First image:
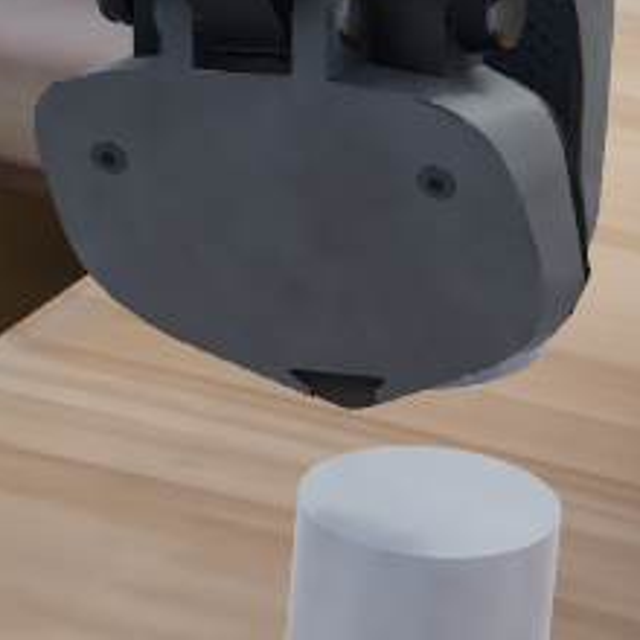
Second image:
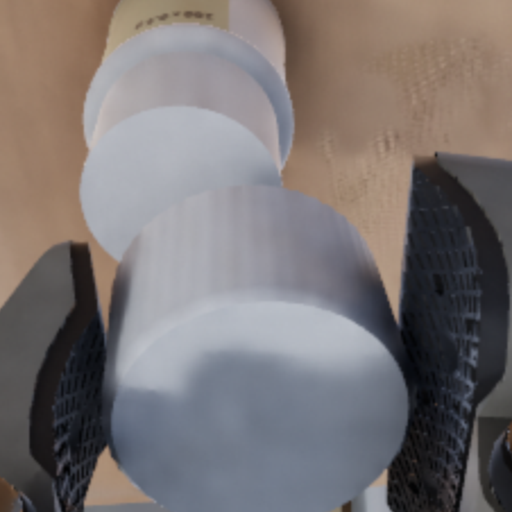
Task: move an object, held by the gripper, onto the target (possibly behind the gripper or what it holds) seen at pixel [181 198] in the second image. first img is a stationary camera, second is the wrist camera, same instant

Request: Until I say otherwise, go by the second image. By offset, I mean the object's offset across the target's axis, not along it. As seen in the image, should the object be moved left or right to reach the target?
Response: Left
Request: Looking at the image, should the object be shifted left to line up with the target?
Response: Yes
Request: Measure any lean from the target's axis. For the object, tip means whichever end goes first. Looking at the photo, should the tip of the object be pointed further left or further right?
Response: It should be pointed further right.
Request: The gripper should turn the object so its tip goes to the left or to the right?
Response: So the tip goes to the right.
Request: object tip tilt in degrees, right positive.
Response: -4
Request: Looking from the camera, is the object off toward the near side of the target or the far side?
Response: Far side
